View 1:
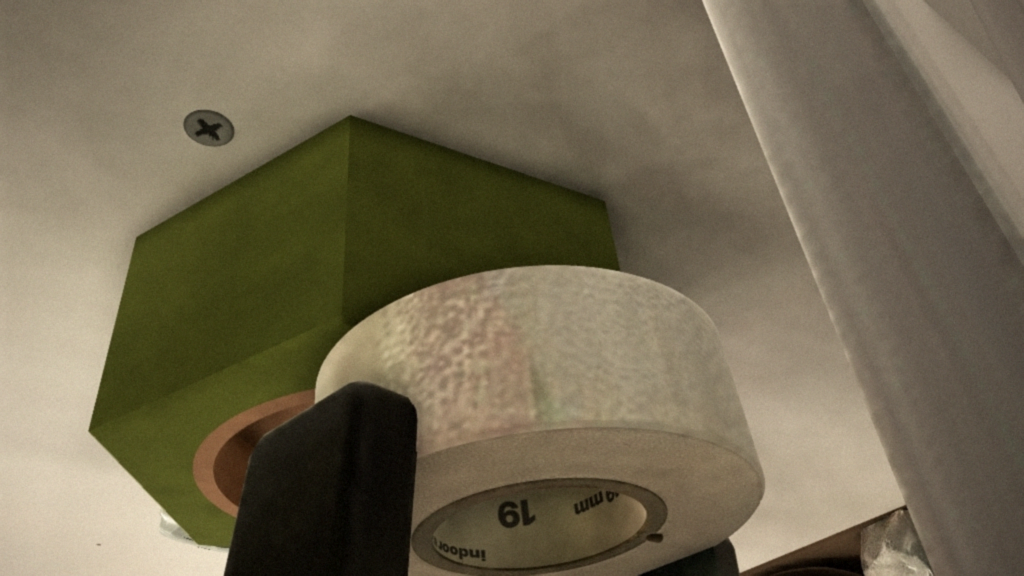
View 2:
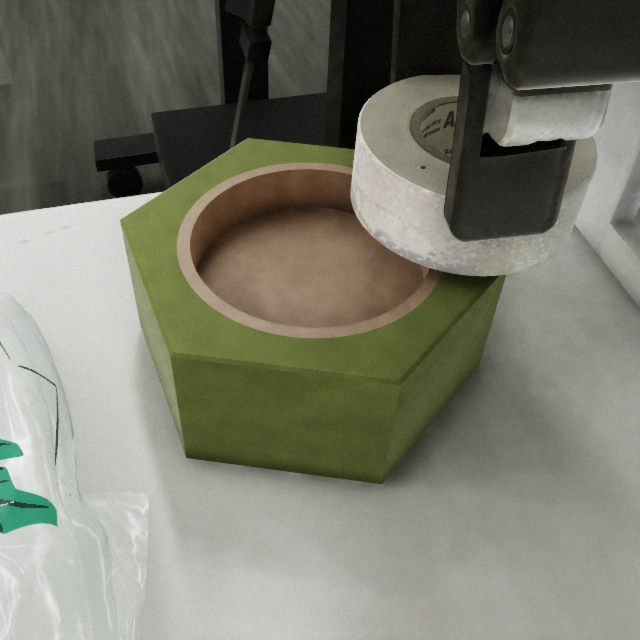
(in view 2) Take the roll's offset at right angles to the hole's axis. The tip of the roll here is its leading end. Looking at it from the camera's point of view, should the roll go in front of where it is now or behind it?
front
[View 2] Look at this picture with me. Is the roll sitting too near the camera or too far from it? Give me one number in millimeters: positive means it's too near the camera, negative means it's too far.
-17.1 mm
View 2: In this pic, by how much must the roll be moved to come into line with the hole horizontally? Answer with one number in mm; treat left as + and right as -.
+34.3 mm
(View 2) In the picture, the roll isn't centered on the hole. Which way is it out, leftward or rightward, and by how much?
Rightward, 34.3 mm
